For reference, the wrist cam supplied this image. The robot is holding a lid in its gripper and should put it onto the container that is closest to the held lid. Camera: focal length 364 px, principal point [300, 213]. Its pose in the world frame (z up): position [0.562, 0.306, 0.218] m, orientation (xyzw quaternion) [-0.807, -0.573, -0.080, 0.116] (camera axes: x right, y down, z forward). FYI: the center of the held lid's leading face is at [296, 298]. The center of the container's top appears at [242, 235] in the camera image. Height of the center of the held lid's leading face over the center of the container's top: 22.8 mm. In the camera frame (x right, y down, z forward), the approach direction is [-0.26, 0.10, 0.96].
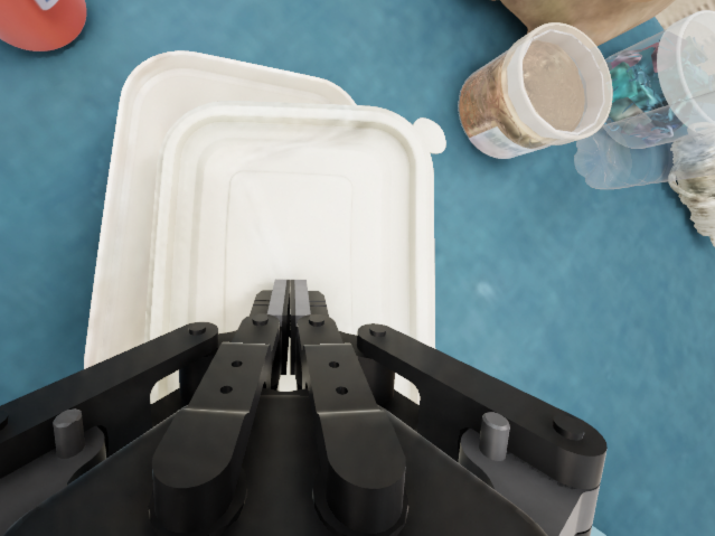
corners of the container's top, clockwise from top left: [128, 38], [369, 89], [350, 421], [71, 433]
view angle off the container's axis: 7°
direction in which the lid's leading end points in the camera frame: [-0.02, 0.10, 1.00]
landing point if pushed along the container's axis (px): [285, 292]

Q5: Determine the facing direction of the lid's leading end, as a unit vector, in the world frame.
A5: [0.08, 0.23, -0.97]

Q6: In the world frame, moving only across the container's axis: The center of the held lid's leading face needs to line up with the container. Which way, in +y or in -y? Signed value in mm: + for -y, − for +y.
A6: 11.2

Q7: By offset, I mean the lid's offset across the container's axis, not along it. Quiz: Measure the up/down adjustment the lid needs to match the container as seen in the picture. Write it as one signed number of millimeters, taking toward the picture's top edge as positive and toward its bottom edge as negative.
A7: +29.8 mm

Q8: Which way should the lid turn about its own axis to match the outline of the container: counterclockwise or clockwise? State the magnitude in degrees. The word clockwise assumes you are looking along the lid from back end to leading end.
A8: clockwise, 2°

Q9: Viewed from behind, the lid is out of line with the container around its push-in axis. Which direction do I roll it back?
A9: Clockwise

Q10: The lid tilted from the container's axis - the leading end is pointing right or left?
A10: right

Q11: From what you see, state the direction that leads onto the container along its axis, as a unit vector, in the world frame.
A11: [0.00, 0.00, -1.00]
